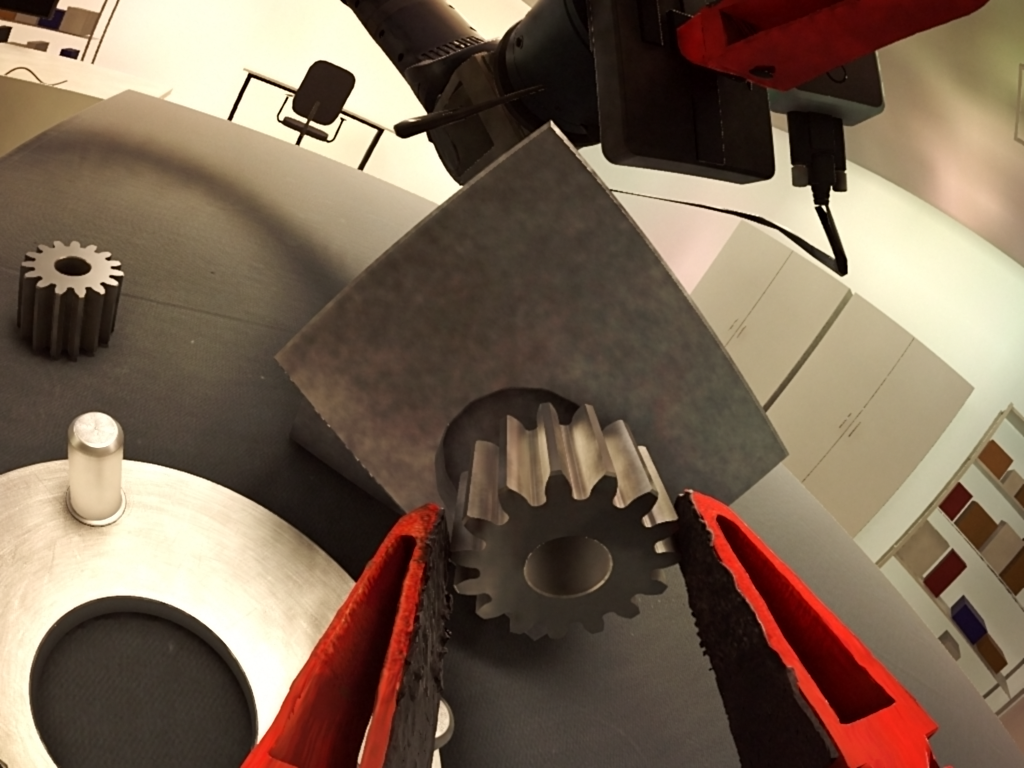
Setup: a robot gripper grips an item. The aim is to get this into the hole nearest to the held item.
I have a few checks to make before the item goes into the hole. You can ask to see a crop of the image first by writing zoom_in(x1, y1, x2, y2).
zoom_in(360, 240, 780, 660)
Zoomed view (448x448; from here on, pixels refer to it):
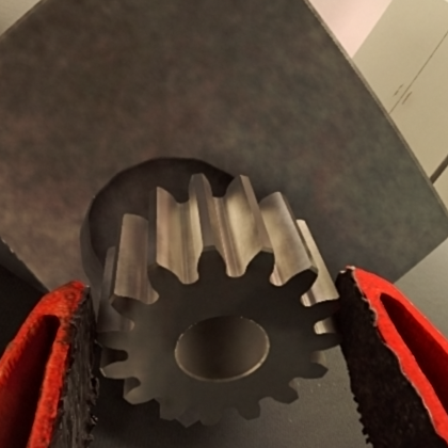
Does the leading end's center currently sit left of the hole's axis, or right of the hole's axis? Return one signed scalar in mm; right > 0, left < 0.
7.6
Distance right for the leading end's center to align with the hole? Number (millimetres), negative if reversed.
-7.6
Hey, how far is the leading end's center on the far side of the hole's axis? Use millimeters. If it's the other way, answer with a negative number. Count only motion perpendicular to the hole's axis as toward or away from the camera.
-0.3
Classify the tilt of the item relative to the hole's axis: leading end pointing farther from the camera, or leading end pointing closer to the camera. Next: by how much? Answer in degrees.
closer, 13°
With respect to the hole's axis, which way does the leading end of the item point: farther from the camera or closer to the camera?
closer
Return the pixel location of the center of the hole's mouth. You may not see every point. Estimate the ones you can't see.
(172, 248)
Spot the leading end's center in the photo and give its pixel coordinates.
(210, 264)
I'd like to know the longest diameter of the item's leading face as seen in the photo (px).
203 px
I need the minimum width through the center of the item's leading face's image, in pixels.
165 px
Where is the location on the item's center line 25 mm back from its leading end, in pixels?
(222, 349)
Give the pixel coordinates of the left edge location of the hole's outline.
(80, 259)
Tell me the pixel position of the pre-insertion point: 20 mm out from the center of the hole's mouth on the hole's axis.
(174, 284)
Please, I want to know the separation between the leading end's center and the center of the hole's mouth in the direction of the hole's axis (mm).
13.2 mm
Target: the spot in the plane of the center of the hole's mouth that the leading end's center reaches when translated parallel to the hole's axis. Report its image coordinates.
(205, 242)
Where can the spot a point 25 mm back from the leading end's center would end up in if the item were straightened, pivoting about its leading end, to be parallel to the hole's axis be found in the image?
(222, 323)
